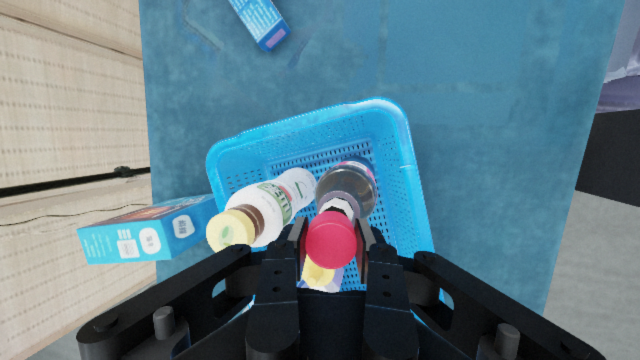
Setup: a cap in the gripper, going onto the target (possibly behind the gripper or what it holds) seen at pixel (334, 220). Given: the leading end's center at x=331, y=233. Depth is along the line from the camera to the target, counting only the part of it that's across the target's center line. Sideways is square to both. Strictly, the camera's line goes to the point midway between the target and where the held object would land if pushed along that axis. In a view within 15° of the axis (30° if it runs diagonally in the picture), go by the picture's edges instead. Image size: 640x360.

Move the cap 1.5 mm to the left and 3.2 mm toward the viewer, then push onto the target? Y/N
No. Tilt the cap's rear end 8° to the left and 4° away from the viewer, pivoting on its leading end. Then make that move, and push it straight on.
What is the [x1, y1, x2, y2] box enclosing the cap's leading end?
[308, 210, 354, 254]
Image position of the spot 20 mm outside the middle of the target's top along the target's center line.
x=329, y=231
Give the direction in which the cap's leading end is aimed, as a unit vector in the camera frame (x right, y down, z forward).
[0.04, -0.17, 0.99]
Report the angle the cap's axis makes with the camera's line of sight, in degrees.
22°
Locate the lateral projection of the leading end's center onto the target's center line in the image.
x=330, y=228
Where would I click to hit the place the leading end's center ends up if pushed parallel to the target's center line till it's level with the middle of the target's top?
x=334, y=225
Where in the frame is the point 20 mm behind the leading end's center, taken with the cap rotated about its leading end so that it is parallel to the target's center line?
x=325, y=246
